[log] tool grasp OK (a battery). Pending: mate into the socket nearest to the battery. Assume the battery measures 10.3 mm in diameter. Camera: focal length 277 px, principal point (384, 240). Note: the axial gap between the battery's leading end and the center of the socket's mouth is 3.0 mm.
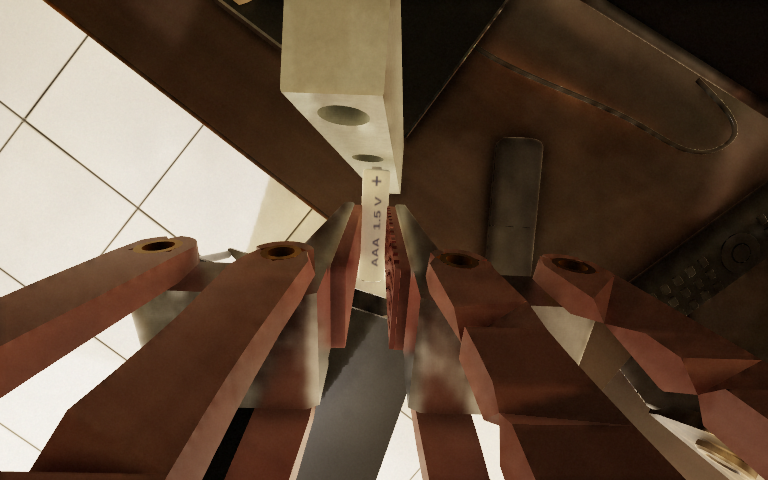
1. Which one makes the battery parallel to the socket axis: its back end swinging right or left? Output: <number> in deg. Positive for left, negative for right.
1
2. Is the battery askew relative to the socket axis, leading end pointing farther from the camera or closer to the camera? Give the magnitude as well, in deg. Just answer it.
8° closer
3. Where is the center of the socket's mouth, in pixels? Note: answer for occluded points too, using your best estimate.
(367, 158)
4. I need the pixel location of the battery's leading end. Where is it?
(376, 166)
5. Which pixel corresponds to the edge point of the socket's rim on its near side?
(367, 154)
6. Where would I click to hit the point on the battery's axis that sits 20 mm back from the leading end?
(374, 219)
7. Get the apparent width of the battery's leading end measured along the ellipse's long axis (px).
27
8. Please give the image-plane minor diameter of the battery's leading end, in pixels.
2
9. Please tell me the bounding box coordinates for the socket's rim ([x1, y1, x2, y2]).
[351, 154, 383, 162]
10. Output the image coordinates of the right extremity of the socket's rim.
(383, 159)
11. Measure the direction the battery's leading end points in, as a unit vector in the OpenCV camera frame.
[0.06, -0.98, -0.20]
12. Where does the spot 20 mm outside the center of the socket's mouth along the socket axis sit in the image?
(364, 211)
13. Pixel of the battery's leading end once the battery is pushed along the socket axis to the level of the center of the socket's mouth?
(377, 158)
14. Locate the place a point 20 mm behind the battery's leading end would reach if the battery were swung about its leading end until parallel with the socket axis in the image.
(373, 220)
